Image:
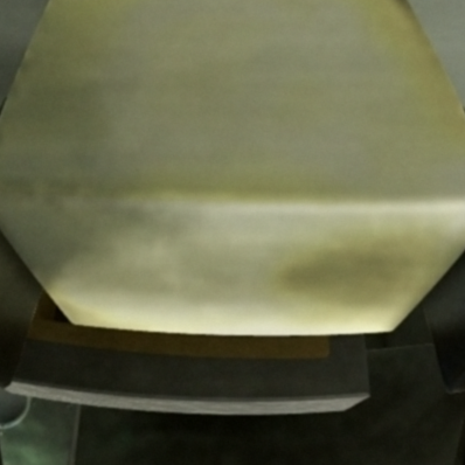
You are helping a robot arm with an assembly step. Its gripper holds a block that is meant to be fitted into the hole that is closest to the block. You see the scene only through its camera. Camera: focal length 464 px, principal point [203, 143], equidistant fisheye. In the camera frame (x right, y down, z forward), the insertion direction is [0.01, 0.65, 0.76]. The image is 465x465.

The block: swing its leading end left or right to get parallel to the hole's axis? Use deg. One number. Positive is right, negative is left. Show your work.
Leading end at [230, 216]
30 mm back along its center line: [236, 97]
If it were straight, that would be at [238, 94]
The difference has a component of 2.4 px left
At about 7.63 px/mm, that's 2.4 / 7.63 = 0.3 mm
Its rear end leans asin(0.3 / 30) = 1° that way, so its leading end points right
Answer: -1

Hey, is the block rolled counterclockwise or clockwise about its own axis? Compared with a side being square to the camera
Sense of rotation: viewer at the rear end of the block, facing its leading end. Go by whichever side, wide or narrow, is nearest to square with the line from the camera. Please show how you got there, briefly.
Across its leading end, its midline runs from [85, 212] to [374, 215]
Square to the camera, that would run from [86, 206] to [375, 221]
So it's rolled about 3° counterclockwise
Answer: counterclockwise

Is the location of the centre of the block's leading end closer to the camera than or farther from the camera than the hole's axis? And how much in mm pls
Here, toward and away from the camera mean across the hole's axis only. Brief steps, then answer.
Leading end at [230, 216], hole at [171, 233]
Gap along the axis ≈ 21.6 mm
Pushed straight in, it lands at [227, 267]
Its miss has a component of 36.8 px closer to the camera
Scale that way ≈ 3.91 px/mm
Offset = 36.8 / 3.91 = 9.4 mm
Answer: closer, 9.4 mm

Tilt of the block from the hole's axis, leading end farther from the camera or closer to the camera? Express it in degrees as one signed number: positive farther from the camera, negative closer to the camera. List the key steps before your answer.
If it were straight, the block would be seen about 32° from end-on
It's seen about 31° from end-on
Its rear end leans 32 - 31 = 1° closer to the camera, so its leading end points farther from the camera
Answer: 1

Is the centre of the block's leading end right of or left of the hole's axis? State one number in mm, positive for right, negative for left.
12.1

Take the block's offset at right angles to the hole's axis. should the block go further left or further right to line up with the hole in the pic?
further left
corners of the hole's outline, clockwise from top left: [74, 148], [287, 153], [302, 336], [33, 322]
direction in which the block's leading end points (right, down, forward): [0.02, 0.64, 0.77]
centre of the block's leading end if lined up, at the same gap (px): [164, 177]
